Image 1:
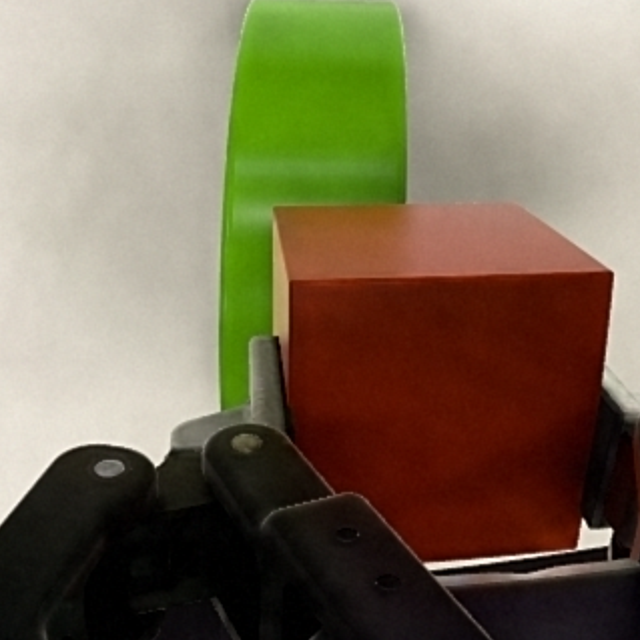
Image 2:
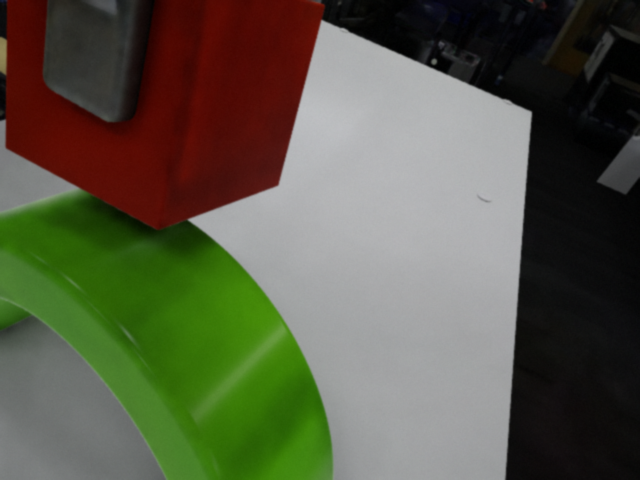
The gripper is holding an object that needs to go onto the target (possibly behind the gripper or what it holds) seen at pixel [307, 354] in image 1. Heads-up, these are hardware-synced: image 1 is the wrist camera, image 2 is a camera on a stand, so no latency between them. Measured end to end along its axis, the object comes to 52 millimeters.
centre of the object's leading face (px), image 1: (393, 321)
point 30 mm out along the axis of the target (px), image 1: (301, 426)
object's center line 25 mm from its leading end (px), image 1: (416, 366)
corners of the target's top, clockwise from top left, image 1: (218, 301), (401, 309), (393, 405), (218, 396)
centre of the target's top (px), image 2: (134, 246)
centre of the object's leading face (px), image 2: (154, 169)
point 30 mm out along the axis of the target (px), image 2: (149, 140)
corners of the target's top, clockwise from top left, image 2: (25, 251), (160, 197), (225, 242), (101, 312)
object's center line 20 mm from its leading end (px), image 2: (164, 97)
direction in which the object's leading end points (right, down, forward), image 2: [-0.26, 0.87, 0.42]
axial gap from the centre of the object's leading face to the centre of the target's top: 9 mm
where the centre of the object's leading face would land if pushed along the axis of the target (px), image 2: (150, 197)
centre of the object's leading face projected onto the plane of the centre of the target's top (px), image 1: (391, 302)
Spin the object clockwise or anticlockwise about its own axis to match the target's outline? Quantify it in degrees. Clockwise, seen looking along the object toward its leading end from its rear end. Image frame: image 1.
2° clockwise
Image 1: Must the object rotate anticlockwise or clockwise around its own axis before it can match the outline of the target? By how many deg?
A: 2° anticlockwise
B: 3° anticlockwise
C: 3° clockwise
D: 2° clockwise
D
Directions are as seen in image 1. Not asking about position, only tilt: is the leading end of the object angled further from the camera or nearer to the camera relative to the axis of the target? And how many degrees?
7° further
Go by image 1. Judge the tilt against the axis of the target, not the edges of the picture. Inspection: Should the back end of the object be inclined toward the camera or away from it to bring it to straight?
The back end should be inclined 7° away from the camera.
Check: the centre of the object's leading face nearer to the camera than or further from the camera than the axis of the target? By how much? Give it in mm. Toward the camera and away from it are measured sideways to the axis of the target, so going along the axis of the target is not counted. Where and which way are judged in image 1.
13 mm nearer
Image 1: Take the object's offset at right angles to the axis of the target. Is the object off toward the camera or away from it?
toward
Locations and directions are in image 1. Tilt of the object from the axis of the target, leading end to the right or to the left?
left
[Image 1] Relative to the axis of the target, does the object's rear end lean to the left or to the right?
right
